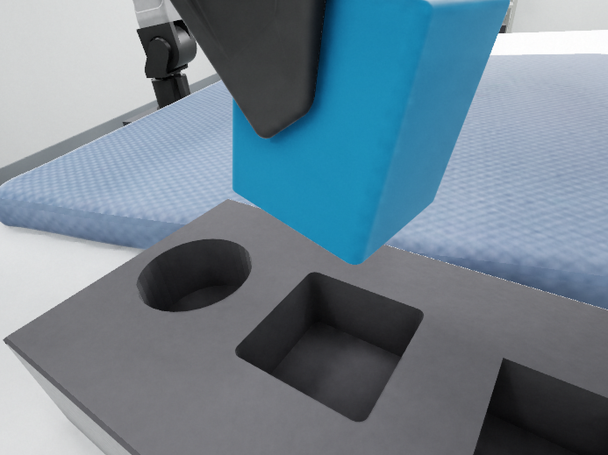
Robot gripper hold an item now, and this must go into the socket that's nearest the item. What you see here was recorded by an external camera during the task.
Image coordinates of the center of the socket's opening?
[332, 331]
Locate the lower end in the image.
[336, 194]
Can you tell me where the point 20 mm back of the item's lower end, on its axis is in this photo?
[355, 101]
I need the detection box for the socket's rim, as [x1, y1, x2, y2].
[230, 270, 426, 426]
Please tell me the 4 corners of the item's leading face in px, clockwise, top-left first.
[227, 188], [324, 145], [436, 199], [355, 269]
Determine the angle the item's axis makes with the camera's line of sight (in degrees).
57.9
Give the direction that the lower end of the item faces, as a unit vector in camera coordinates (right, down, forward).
[-0.13, 0.74, 0.66]
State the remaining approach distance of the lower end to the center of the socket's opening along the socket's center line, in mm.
38.5 mm
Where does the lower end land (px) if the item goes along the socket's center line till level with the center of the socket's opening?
[340, 319]
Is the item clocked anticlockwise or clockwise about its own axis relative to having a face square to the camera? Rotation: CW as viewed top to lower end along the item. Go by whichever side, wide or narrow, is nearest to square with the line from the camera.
clockwise
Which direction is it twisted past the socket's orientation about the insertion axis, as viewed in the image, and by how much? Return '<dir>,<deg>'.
clockwise,5.9
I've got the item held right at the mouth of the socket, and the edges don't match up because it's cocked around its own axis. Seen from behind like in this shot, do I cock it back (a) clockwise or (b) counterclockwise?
b
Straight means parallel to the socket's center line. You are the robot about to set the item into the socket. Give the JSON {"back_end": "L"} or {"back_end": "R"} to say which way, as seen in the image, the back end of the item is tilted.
{"back_end": "R"}
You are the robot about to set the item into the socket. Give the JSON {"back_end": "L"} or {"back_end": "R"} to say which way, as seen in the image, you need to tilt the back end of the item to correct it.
{"back_end": "L"}
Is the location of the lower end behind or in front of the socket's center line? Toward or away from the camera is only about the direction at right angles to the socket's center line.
behind
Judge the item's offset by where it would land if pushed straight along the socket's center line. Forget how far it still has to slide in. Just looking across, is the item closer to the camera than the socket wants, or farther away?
farther away
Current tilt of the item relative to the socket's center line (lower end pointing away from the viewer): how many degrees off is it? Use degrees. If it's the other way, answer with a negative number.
5.2
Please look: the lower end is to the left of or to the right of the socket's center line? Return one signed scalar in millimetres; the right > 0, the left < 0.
2.5
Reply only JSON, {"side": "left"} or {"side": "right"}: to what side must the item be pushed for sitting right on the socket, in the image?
{"side": "left"}
